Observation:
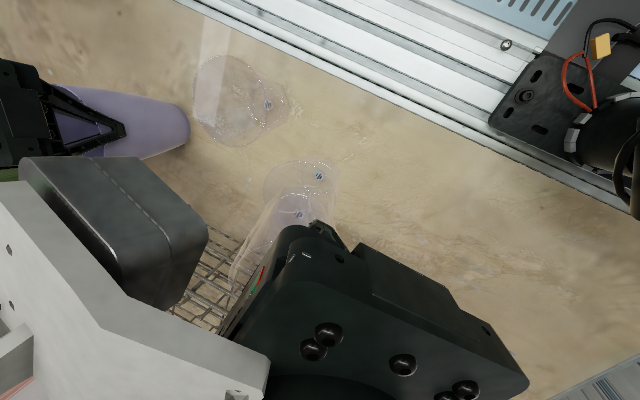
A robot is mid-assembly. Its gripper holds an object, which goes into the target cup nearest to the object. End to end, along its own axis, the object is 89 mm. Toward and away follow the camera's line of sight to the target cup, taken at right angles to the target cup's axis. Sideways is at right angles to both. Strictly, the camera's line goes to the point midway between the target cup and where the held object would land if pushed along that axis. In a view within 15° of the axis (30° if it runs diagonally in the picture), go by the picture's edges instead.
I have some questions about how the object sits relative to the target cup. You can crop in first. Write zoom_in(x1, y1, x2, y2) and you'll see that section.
zoom_in(240, 120, 380, 260)
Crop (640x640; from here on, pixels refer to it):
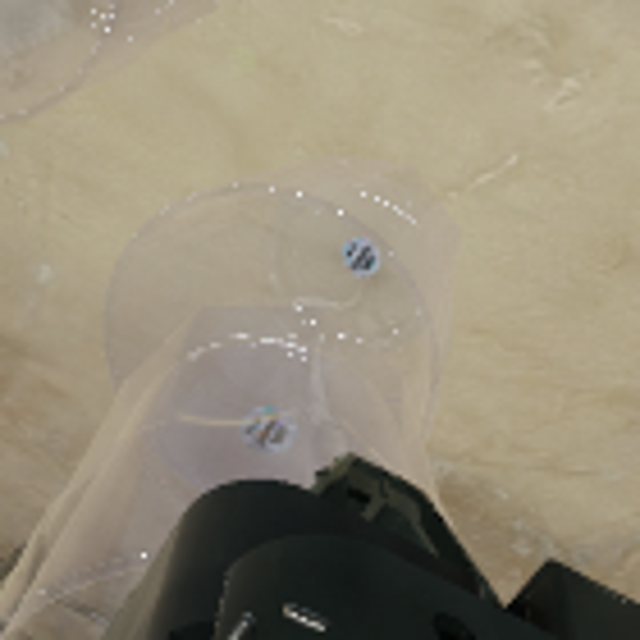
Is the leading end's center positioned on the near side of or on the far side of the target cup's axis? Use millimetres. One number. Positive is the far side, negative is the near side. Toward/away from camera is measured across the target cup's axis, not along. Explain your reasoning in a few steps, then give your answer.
Leading end at x=268, y=422, target cup at x=264, y=361
Gap along the axis ≈ 12.2 mm
Pushed straight in, it lands at x=286, y=400
Its miss has a component of 15.0 px to the far side
Scale that way ≈ 3.72 px/mm
Offset = 15.0 / 3.72 = 4.0 mm
Answer: 4.0
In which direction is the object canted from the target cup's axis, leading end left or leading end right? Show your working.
Leading end at x=268, y=422
10 mm back along its center line: x=265, y=448
If it were straight, that would be at x=253, y=441
The difference has a component of 14.2 px right
At about 4.67 px/mm, that's 14.2 / 4.67 = 3.0 mm
Its rear end leans asin(3.0 / 10) = 17° that way, so its leading end points left
Answer: left
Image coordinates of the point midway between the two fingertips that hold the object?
x=361, y=506
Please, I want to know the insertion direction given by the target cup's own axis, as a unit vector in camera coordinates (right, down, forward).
[0.25, -0.37, 0.89]
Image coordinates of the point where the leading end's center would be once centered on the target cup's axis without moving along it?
x=245, y=381
